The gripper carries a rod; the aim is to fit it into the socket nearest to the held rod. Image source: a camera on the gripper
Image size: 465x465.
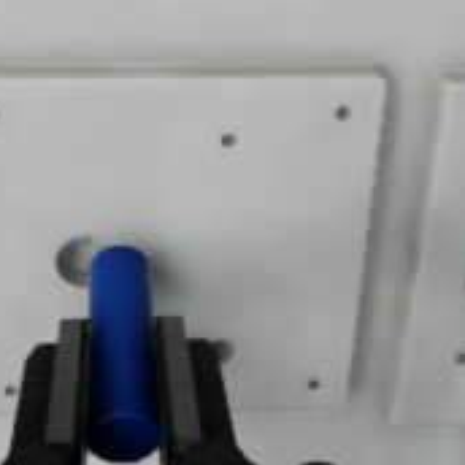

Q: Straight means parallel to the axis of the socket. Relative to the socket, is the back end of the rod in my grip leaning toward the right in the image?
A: Yes
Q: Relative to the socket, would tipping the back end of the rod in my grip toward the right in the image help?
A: No
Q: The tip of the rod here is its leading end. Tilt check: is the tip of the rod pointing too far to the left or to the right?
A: left
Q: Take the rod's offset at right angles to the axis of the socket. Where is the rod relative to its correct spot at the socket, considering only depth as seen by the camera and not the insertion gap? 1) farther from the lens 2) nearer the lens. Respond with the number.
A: 2
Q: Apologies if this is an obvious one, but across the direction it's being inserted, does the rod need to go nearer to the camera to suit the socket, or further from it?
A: further
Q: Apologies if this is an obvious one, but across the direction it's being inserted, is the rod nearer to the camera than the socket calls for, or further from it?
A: nearer
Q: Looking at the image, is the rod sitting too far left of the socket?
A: No
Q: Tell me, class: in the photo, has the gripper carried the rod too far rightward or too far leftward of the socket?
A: It has carried it too far rightward.
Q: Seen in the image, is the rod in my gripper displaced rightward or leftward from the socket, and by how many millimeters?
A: Rightward, 8.8 mm
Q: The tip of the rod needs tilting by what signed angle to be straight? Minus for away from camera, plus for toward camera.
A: -6°
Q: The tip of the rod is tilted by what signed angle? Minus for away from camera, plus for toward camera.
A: +6°
